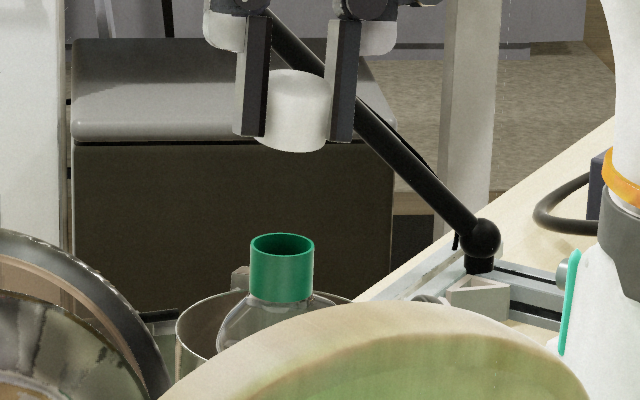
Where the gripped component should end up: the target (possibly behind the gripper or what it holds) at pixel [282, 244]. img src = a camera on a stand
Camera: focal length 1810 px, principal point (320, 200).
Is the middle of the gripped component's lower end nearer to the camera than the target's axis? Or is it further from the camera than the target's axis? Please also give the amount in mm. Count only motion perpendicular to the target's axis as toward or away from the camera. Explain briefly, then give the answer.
Leading end at (288, 136), target at (282, 244)
Gap along the axis ≈ 34.8 mm
Pushed straight on, it lands at (285, 240)
Its miss has a component of 3.5 px further from the camera
Scale that way ≈ 1.17 px/mm
Offset = 3.5 / 1.17 = 3.0 mm
Answer: further, 3.0 mm

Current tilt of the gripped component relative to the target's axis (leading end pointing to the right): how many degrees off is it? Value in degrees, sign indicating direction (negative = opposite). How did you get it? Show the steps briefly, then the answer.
Leading end at (288, 136)
10 mm back along its center line: (292, 107)
If it were straight, that would be at (289, 105)
The difference has a component of 4.0 px to the right
At about 3.24 px/mm, that's 4.0 / 3.24 = 1.2 mm
Its back end leans asin(1.2 / 10) = 7° that way, so its leading end points to the left
Answer: -7

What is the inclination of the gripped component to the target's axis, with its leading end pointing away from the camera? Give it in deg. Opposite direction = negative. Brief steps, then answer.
If it were straight, the gripped component would be seen about 72° from end-on
It's seen about 67° from end-on
Its back end leans 72 - 67 = 5° nearer to the camera, so its leading end points further from the camera
Answer: 5

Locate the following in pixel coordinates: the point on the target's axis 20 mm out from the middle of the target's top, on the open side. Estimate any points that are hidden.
(284, 184)

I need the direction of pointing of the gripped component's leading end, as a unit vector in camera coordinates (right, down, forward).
[-0.15, 0.89, 0.42]

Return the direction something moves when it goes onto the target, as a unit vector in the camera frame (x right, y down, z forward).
[-0.03, 0.94, 0.35]
